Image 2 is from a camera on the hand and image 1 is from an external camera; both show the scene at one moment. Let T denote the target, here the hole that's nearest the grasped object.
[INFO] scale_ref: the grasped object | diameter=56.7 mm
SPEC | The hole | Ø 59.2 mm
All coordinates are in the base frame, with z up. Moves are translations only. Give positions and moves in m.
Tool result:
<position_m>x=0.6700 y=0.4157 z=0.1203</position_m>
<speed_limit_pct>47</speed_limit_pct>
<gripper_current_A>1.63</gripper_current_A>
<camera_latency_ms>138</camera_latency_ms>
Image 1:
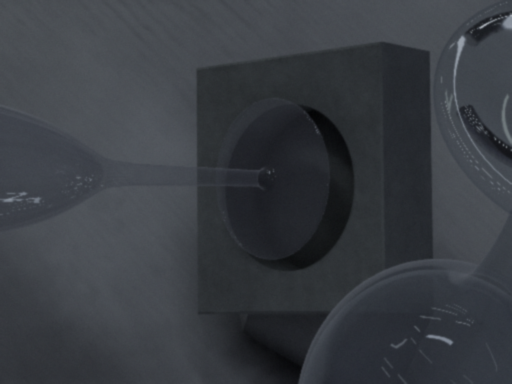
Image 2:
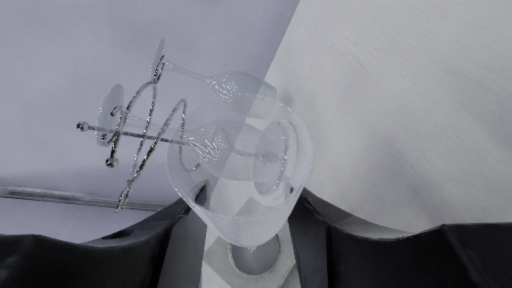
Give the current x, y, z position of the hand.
x=0.6700 y=0.4157 z=0.1203
